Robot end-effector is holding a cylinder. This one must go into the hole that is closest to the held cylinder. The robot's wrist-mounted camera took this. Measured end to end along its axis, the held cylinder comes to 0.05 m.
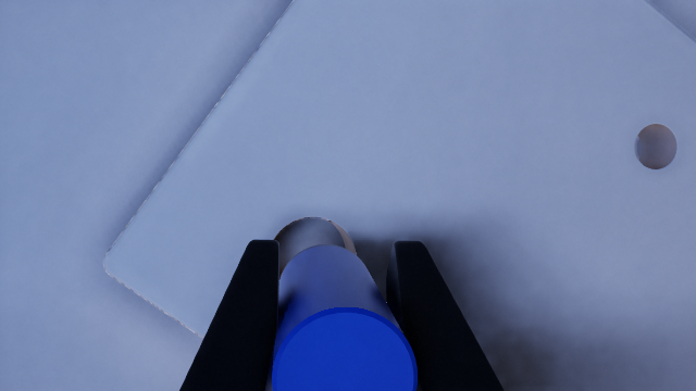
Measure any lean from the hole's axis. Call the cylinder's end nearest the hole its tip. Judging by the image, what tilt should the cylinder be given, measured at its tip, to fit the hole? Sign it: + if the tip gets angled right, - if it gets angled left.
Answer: -5°
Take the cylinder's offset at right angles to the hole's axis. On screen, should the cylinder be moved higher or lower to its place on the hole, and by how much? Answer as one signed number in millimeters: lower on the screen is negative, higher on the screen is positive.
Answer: +3.3 mm
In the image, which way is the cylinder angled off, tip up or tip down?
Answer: Tip up
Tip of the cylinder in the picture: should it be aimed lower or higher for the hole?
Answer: lower
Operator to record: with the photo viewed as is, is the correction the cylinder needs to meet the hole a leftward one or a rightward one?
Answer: Leftward
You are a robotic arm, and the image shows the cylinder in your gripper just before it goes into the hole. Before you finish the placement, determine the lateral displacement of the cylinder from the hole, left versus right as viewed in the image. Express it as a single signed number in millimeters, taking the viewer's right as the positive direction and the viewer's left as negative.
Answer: +0.7 mm
